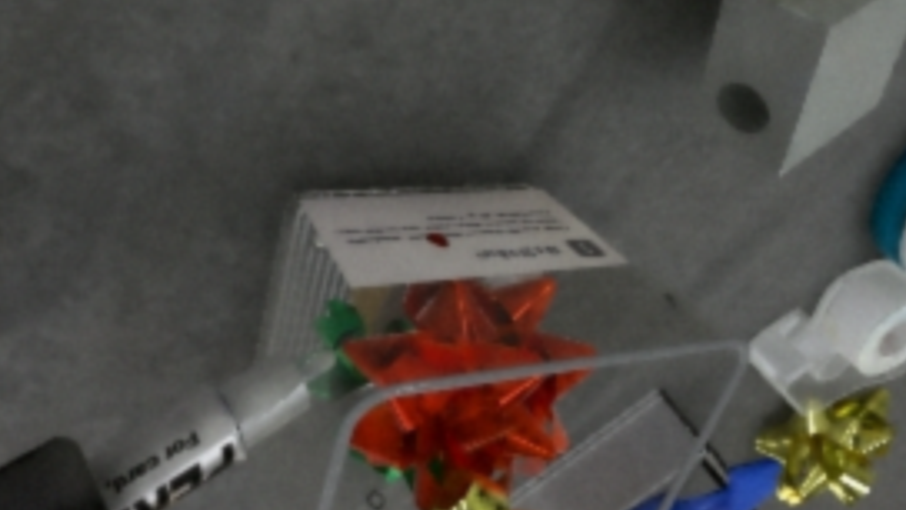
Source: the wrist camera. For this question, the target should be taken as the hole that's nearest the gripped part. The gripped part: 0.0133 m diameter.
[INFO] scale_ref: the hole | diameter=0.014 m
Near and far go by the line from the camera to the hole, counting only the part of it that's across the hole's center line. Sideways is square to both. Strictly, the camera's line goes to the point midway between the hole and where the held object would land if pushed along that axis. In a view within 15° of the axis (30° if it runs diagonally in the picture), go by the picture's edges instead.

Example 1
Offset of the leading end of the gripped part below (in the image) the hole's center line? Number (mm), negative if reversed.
-2.8

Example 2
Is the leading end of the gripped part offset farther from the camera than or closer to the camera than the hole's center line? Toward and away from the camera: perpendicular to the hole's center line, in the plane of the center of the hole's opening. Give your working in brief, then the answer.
Leading end at (334, 355), hole at (742, 108)
Gap along the axis ≈ 122.6 mm
Pushed straight in, it lands at (747, 91)
Its miss has a component of 14.5 px closer to the camera
Scale that way ≈ 3.11 px/mm
Offset = 14.5 / 3.11 = 4.7 mm
Answer: Closer

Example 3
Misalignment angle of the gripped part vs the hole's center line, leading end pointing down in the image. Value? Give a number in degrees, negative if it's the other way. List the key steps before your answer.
Leading end at (334, 355)
30 mm back along its center line: (183, 447)
If it were straight, that would be at (183, 451)
The difference has a component of 3.2 px up in the image
At about 6.41 px/mm, that's 3.2 / 6.41 = 0.5 mm
Its back end leans asin(0.5 / 30) = 1° that way, so its leading end points down in the image
Answer: 1

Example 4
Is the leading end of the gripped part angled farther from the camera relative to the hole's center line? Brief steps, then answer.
If it were straight, the gripped part would be seen about 76° from end-on
It's seen about 71° from end-on
Its back end leans 76 - 71 = 5° closer to the camera, so its leading end points farther from the camera
Answer: Yes

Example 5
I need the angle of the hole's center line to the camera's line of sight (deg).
44 degrees

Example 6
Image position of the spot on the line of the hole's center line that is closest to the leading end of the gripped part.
(337, 372)
